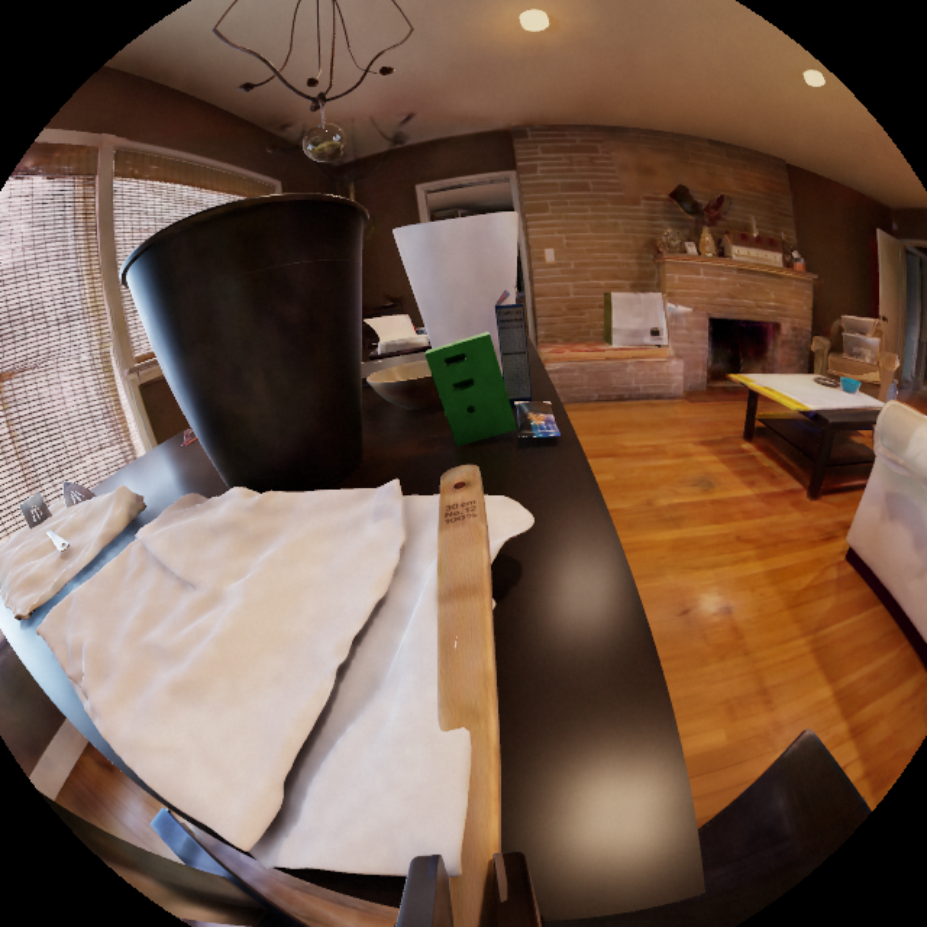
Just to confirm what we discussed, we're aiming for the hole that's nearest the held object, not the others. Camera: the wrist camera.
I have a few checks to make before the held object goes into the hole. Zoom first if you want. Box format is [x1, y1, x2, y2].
[330, 360, 580, 610]
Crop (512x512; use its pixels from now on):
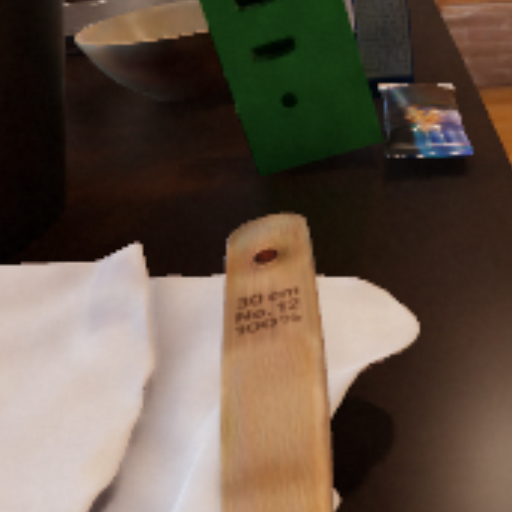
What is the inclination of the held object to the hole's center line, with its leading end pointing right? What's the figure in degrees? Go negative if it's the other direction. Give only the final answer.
-1.1
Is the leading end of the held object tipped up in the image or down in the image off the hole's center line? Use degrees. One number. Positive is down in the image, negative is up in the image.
-3.8
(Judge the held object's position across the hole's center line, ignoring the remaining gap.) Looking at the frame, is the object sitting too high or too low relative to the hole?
Too low
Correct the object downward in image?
No
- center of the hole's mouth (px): [273, 50]
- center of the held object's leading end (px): [267, 227]
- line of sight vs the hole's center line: 12.9°
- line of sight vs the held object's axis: 30.0°
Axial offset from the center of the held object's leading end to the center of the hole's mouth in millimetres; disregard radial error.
Can't tell exactly when looking along the axis: probably 188 to 228 mm. A look from the side would settle it.
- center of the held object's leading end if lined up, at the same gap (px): [277, 216]
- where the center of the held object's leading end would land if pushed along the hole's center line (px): [267, 56]
